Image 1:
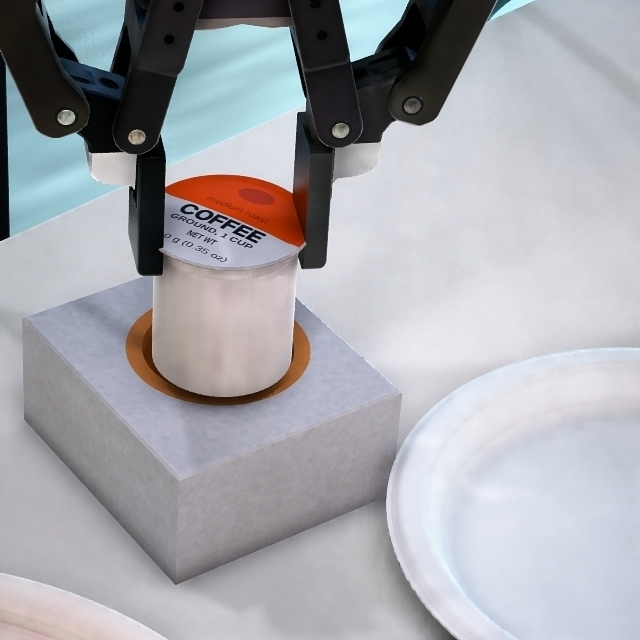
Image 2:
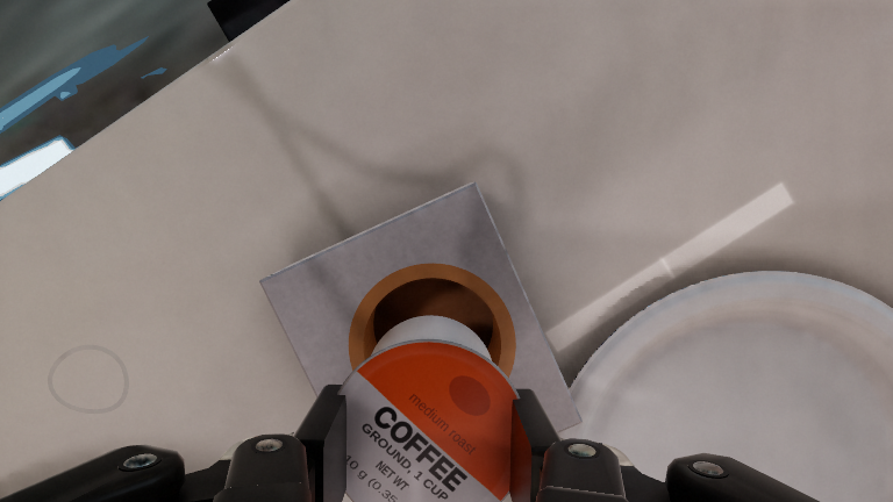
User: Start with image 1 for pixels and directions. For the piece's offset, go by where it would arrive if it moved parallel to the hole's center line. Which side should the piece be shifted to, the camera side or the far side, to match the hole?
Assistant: The far side, 8.5 mm.

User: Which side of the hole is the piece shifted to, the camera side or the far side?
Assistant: The camera side, 8.5 mm.

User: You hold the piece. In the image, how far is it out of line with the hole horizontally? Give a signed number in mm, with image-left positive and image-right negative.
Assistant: -1.1 mm
